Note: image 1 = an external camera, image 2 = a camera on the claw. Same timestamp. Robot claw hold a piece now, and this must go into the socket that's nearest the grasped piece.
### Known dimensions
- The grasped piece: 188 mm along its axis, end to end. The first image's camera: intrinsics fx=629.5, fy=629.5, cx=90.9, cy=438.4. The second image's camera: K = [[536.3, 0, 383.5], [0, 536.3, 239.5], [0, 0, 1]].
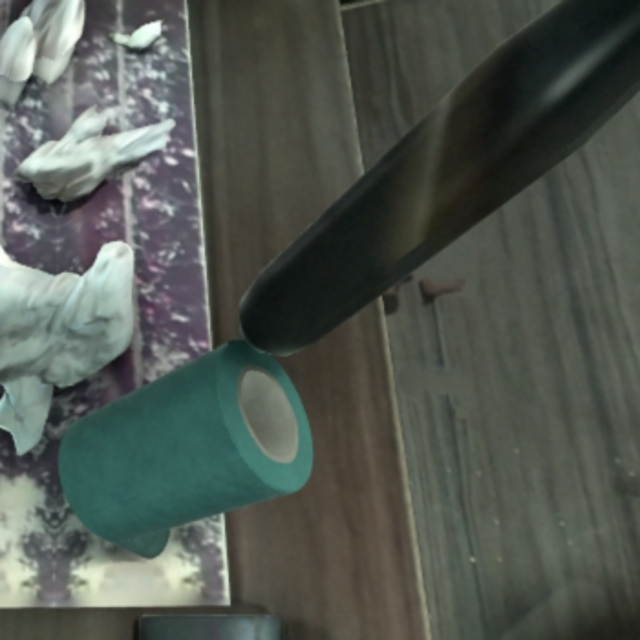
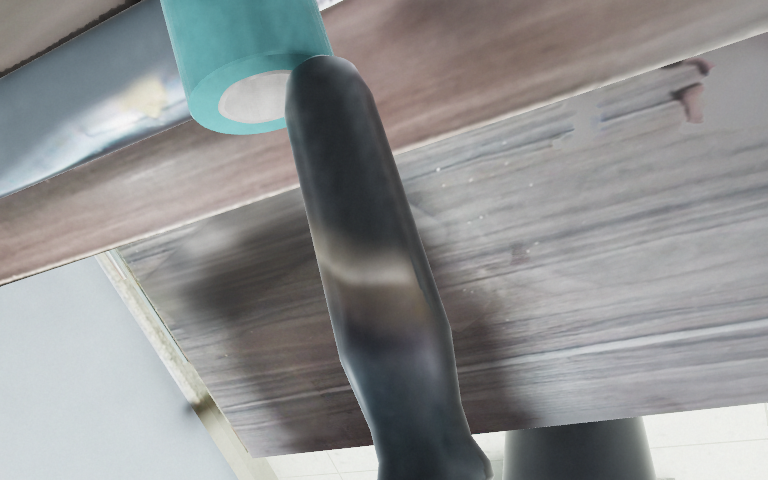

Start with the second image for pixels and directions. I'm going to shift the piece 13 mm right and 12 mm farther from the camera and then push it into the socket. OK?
No. That move goes the wrong way. Tilt the piece's tail end 2° right and 15° farther from the camera, pivoting on its leading end. Move the piece 13 mm left and 12 mm farther from the camera. Then push it straight in.
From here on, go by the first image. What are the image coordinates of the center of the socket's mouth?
(269, 413)
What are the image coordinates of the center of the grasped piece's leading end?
(253, 336)
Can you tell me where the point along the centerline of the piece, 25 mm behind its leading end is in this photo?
(338, 265)
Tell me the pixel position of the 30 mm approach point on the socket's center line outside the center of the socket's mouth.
(404, 359)
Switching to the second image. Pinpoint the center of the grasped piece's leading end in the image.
(318, 68)
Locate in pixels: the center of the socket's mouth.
(268, 98)
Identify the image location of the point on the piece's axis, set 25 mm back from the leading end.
(343, 159)
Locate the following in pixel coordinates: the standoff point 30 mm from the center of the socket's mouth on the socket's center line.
(302, 214)
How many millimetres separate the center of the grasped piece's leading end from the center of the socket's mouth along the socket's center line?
3 mm
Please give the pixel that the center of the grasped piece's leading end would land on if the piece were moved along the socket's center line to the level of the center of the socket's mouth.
(314, 58)
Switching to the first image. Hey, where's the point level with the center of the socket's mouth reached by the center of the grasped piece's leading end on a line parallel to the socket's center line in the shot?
(244, 341)
